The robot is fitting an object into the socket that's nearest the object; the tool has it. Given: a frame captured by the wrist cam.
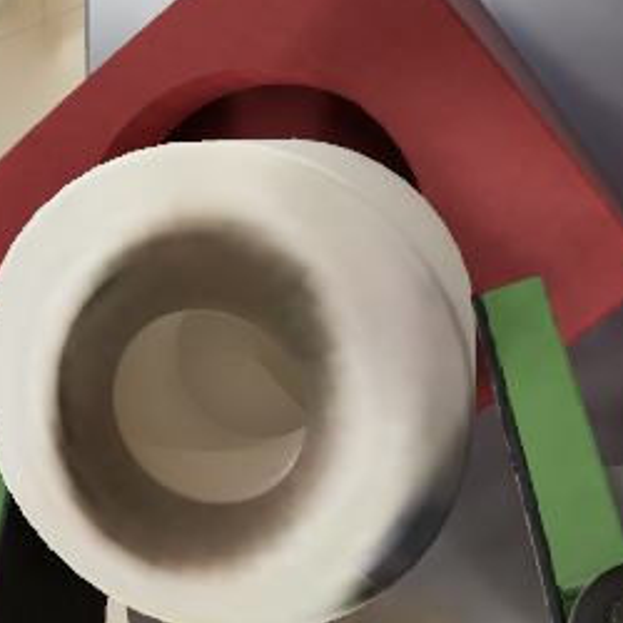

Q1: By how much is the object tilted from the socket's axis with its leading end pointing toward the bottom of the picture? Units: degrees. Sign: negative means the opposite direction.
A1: -4.9

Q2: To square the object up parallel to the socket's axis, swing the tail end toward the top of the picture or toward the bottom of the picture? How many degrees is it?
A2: up, 4.9°

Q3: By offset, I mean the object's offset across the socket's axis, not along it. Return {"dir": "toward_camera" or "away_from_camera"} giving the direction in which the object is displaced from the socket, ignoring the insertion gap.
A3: {"dir": "toward_camera"}

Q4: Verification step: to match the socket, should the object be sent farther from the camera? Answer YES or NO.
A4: YES
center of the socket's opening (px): (245, 254)
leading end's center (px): (290, 323)
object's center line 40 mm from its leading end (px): (222, 393)
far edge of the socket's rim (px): (87, 309)
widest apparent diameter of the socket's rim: 369 px
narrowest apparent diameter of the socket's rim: 351 px
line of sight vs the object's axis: 16.4°
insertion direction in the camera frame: [0.19, 0.02, 0.98]
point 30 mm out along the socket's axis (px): (178, 267)
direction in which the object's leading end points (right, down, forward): [0.14, -0.06, 0.99]
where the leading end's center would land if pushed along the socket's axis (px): (296, 320)
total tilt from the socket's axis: 5.0°
